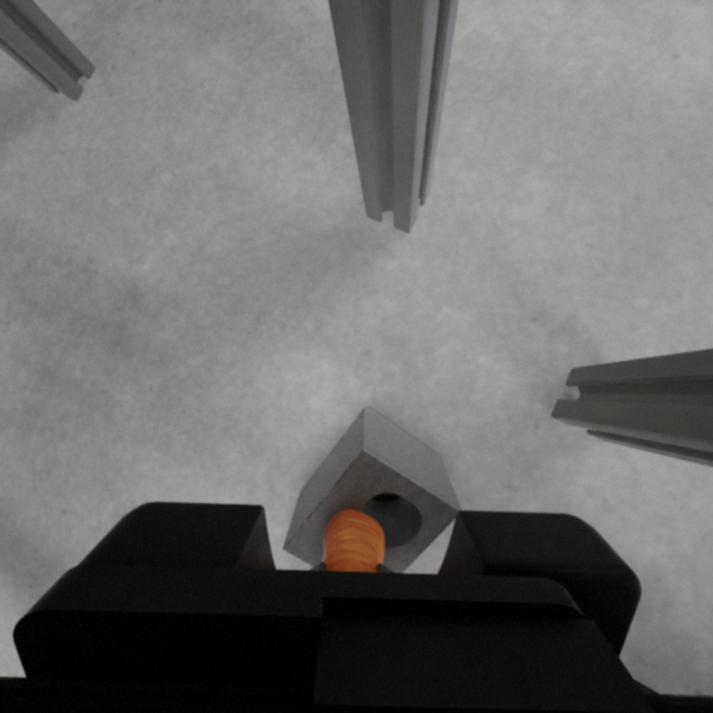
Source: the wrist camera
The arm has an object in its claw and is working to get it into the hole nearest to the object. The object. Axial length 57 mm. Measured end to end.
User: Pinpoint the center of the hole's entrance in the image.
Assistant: (388,521)
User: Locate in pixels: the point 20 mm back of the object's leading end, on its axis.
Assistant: (351,568)
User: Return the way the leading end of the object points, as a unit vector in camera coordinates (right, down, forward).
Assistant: [0.02, -0.18, 0.98]
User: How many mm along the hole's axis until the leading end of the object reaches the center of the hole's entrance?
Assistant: 0.9 mm
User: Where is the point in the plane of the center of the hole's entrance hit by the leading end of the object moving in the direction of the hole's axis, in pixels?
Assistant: (352,534)
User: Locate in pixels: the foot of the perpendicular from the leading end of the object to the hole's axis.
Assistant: (388,522)
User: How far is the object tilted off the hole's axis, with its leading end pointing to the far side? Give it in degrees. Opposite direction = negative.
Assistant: 5
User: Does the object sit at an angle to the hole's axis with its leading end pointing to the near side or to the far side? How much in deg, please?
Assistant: Far side, 5°
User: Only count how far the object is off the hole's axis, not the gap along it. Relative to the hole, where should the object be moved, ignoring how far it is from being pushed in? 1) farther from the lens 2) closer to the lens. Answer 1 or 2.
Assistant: 2
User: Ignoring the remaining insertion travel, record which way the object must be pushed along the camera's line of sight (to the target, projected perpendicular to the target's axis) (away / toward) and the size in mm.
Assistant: Toward, 8.3 mm
